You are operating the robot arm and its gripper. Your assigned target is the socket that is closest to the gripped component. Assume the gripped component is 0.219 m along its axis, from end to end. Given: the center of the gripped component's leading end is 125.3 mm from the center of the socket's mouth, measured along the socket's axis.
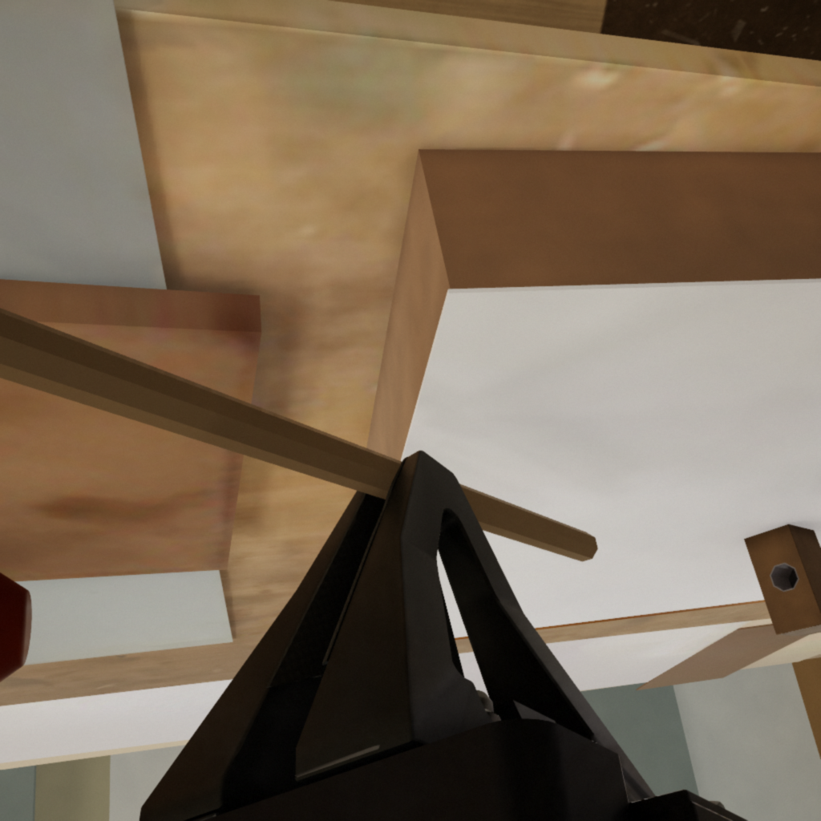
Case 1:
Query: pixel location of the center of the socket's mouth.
[784, 577]

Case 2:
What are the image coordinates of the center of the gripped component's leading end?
[584, 546]

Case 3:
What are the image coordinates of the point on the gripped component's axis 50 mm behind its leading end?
[496, 516]

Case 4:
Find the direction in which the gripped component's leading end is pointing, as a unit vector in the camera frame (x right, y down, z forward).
[0.63, 0.30, 0.72]

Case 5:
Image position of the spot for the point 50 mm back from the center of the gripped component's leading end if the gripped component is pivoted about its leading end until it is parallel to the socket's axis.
[466, 528]

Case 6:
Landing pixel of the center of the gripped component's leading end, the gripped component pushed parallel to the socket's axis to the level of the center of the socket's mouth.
[776, 576]

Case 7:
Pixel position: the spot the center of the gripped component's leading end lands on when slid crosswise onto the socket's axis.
[592, 547]

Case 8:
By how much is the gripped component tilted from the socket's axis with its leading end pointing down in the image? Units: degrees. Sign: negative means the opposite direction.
5

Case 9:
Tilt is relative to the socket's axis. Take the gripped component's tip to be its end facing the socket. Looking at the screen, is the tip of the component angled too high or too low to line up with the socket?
Too low

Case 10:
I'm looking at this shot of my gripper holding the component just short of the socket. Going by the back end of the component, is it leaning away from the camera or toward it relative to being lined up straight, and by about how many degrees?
Toward the camera, 11°

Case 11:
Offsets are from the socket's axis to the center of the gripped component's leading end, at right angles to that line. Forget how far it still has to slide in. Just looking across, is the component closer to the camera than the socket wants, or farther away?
farther away

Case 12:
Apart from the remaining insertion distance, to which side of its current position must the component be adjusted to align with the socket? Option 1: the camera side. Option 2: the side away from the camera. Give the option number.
1

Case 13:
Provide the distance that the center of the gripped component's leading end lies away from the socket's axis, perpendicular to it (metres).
0.003 m
